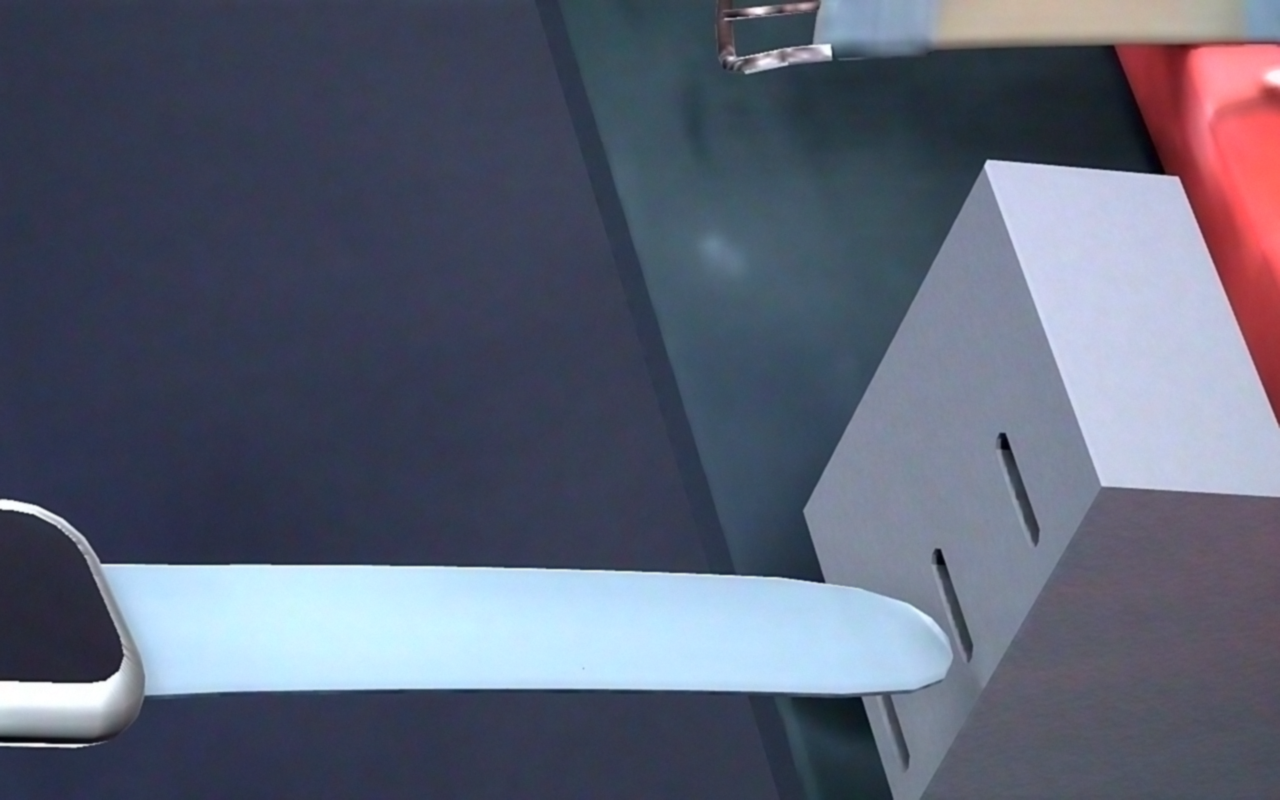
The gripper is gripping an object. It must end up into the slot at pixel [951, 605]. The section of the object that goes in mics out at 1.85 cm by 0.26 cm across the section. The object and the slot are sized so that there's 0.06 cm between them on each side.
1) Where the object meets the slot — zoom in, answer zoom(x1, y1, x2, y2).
zoom(580, 160, 1220, 800)
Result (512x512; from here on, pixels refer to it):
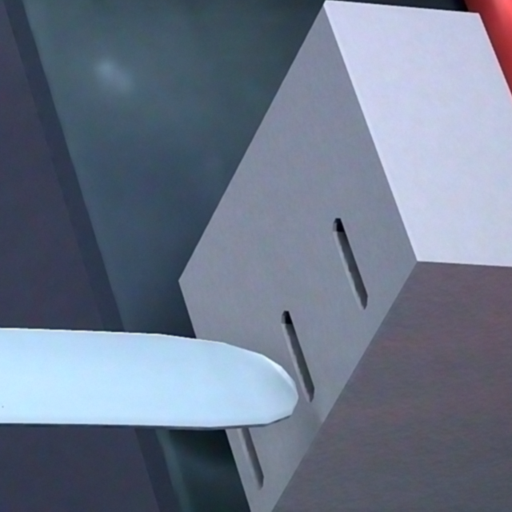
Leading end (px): (291, 386)
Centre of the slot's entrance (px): (297, 356)
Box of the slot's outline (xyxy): [281, 310, 314, 402]
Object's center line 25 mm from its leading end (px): (177, 383)
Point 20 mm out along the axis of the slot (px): (192, 351)
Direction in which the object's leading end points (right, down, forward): [0.79, 0.05, 0.61]
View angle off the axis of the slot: 64°
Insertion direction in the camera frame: [0.92, 0.06, 0.38]
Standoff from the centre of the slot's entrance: 5.5 mm
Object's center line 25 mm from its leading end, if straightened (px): (157, 380)
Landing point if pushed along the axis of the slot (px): (319, 387)

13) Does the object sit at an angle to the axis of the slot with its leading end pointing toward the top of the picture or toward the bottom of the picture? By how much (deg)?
1° up

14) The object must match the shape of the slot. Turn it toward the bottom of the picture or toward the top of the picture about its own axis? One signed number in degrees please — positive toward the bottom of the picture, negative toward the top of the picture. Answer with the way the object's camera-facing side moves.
2

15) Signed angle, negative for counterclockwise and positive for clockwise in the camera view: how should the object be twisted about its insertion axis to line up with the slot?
2°

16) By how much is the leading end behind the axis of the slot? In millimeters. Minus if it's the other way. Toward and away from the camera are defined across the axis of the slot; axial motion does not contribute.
-9.2

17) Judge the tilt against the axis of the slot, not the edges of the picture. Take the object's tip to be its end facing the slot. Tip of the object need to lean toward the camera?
Yes

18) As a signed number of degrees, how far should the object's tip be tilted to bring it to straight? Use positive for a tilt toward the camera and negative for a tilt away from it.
+15°
